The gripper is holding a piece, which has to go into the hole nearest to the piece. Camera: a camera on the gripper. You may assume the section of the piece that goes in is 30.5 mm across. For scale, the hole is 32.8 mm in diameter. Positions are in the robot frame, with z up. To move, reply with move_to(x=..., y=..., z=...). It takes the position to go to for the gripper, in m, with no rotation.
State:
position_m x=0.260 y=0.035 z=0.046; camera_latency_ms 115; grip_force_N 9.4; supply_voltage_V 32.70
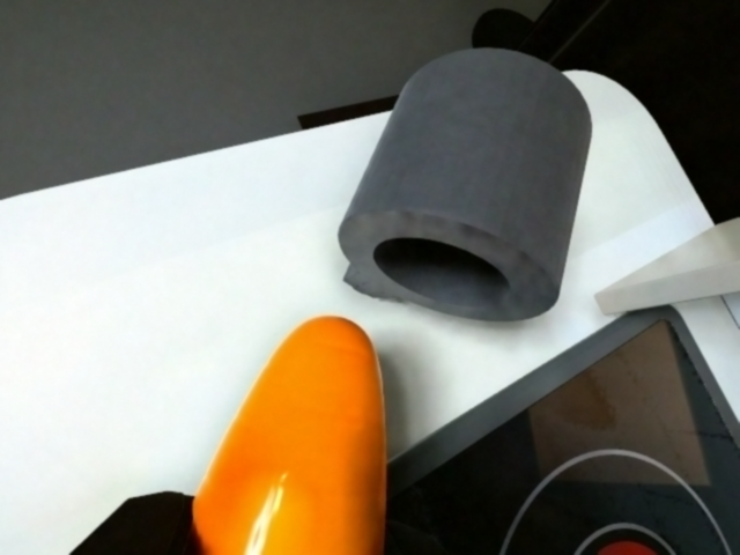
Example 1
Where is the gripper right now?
x=0.260 y=0.035 z=0.046
